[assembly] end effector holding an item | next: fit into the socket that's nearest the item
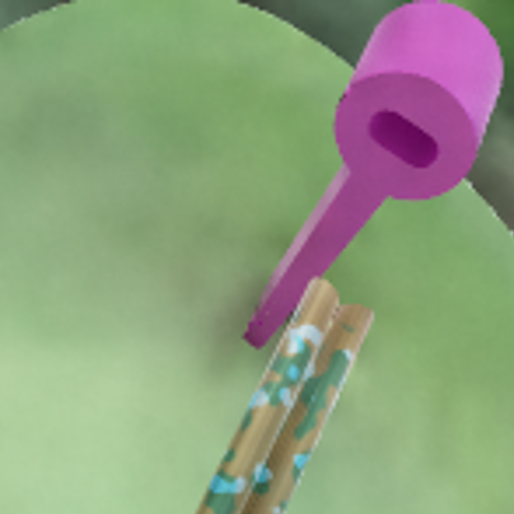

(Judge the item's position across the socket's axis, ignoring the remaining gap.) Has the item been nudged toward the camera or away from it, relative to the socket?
Away from it

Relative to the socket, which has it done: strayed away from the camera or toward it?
away
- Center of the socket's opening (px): (403, 139)

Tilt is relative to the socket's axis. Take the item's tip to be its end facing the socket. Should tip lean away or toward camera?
away

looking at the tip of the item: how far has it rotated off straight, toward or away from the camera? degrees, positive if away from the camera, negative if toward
-9°
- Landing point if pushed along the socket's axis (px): (386, 193)
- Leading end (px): (343, 297)
